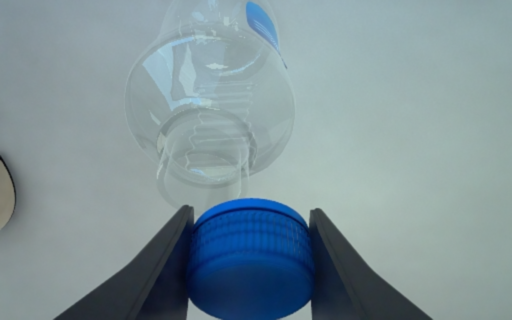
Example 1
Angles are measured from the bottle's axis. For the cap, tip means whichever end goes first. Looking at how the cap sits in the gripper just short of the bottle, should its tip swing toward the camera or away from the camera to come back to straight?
Its tip should swing 3° away from the camera.

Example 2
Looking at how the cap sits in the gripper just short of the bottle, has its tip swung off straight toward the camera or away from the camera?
Its tip has swung 3° toward the camera.

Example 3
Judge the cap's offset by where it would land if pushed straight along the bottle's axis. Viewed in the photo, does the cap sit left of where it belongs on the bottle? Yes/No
No

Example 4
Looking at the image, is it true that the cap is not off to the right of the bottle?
No

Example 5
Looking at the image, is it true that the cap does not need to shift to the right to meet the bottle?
Yes

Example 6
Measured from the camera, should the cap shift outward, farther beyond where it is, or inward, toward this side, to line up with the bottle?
Inward
